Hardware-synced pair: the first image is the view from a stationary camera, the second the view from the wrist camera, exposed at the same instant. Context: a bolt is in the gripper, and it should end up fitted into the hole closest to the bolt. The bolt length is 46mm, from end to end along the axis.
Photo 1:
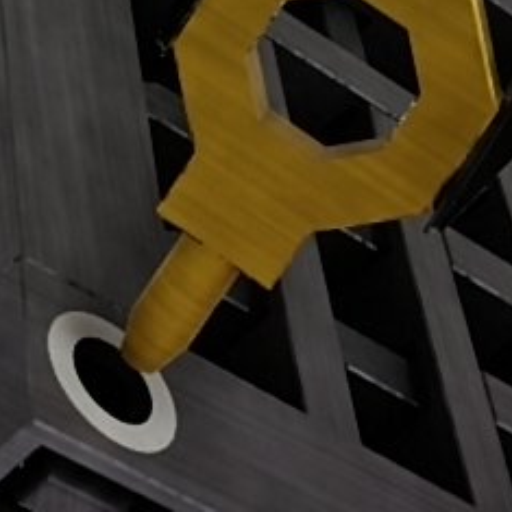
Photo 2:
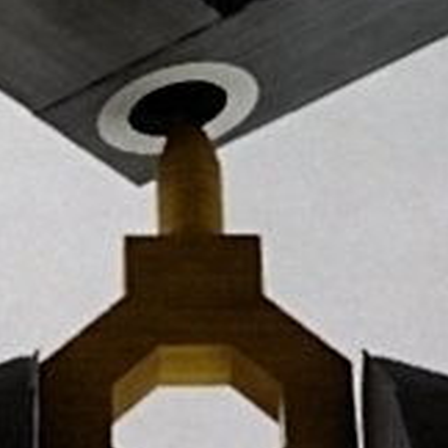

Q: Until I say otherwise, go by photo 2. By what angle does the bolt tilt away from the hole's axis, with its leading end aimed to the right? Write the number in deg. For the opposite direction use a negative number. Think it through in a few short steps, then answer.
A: Leading end at x=187, y=135
30 mm back along its center line: x=196, y=410
If it were straight, that would be at x=272, y=431
The difference has a component of 66.4 px to the left
At about 11.92 px/mm, that's 66.4 / 11.92 = 5.6 mm
Its back end leans asin(5.6 / 30) = 11° that way, so its leading end points to the right
=> 11

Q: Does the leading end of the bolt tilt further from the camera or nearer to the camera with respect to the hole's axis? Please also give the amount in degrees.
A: Further, 12 degrees
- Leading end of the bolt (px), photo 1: x=136, y=362
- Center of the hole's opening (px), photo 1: x=112, y=380
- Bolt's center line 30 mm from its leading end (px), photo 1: x=320, y=92
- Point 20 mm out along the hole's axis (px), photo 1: x=263, y=249
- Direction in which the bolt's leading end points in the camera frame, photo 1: [-0.53, 0.81, 0.26]
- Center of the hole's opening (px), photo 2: x=178, y=108
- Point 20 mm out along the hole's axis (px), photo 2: x=232, y=299
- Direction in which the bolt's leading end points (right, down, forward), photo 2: [0.00, -0.72, 0.69]
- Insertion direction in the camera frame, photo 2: [-0.22, -0.81, 0.55]
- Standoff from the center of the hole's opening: 3.0 mm
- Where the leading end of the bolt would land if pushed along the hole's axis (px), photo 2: x=179, y=107
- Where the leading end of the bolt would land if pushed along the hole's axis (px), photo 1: x=114, y=381

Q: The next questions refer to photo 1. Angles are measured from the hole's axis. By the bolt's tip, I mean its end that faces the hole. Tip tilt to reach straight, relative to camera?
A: 8° away from the camera.

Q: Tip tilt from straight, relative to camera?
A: 8° toward the camera.
